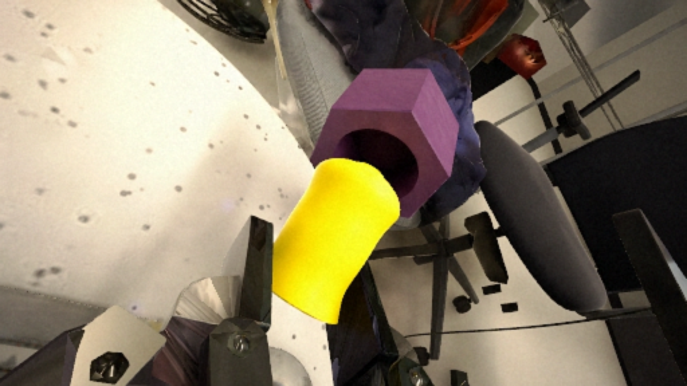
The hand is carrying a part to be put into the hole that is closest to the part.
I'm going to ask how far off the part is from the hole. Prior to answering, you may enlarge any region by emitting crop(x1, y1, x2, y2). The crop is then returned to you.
crop(170, 0, 530, 360)
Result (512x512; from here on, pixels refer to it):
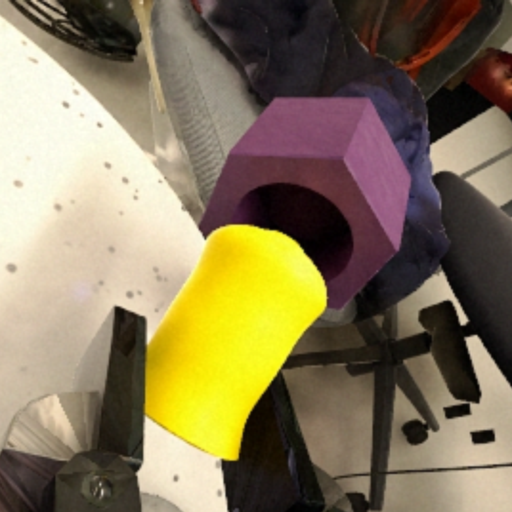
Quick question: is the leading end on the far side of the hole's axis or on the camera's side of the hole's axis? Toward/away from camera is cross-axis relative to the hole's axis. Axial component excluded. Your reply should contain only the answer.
camera's side
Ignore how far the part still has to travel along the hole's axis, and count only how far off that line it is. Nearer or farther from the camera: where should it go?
farther
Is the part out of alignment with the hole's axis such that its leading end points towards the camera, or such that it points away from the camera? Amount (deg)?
towards, 33 degrees
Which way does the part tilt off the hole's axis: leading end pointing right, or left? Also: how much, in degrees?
right, 7 degrees
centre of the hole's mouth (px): x=289, y=239
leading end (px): x=286, y=240
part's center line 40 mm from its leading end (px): x=196, y=380
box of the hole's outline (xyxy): [231, 182, 353, 286]
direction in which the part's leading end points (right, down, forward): [0.53, -0.82, 0.19]
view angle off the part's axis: 73 degrees
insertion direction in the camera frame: [0.34, -0.63, 0.69]
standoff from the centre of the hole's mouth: 11 mm
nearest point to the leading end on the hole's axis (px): x=278, y=263
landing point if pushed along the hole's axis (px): x=298, y=216
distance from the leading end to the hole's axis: 8 mm
